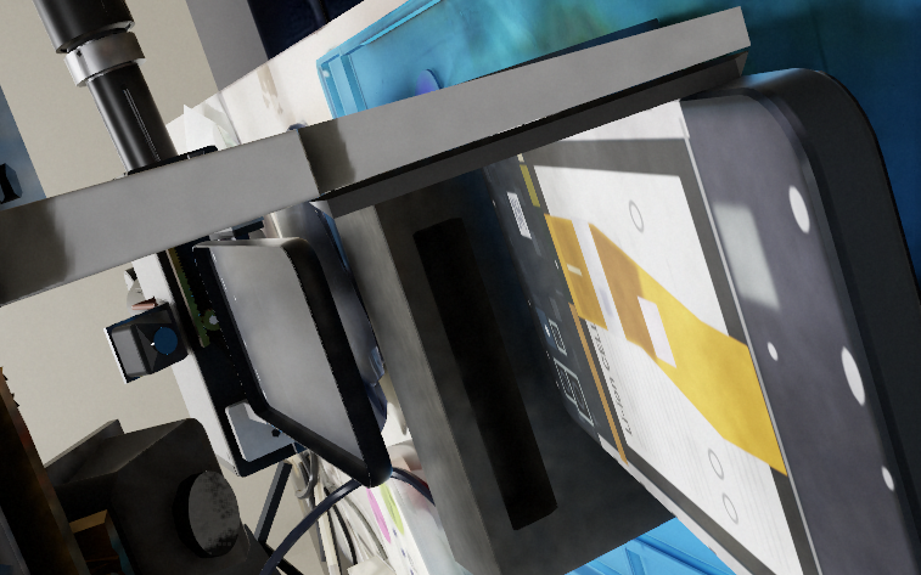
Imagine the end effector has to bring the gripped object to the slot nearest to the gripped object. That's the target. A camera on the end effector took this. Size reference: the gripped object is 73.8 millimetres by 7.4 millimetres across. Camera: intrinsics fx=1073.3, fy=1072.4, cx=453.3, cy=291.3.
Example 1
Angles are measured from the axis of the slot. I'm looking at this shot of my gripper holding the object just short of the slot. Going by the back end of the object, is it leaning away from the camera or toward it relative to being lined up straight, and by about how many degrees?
Toward the camera, 11°
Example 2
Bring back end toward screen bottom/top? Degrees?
Toward screen top, 7°
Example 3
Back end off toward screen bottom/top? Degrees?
Toward screen bottom, 7°
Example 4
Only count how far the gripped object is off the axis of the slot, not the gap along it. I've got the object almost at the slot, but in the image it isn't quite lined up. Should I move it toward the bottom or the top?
bottom
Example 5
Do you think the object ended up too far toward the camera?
No
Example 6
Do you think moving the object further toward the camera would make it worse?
No
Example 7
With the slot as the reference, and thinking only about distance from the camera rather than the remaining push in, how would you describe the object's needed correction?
Closer to the camera
